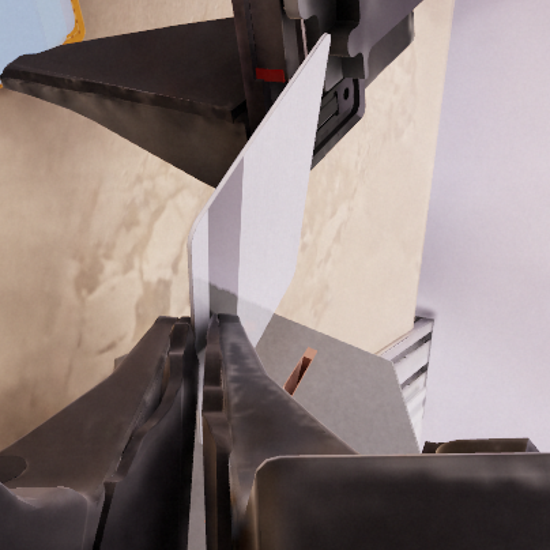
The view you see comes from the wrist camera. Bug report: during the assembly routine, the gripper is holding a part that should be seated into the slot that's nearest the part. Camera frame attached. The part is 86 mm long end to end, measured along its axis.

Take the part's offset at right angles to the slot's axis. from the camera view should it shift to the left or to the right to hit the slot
to the right

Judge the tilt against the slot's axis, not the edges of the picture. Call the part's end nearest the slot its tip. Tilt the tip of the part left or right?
Left

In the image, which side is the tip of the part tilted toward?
Right

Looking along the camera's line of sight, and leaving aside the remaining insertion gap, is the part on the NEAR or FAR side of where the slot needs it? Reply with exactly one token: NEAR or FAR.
FAR

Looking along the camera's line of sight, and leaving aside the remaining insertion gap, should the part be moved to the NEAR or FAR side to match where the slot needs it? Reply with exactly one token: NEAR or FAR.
NEAR

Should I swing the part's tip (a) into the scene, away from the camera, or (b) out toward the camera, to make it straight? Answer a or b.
b
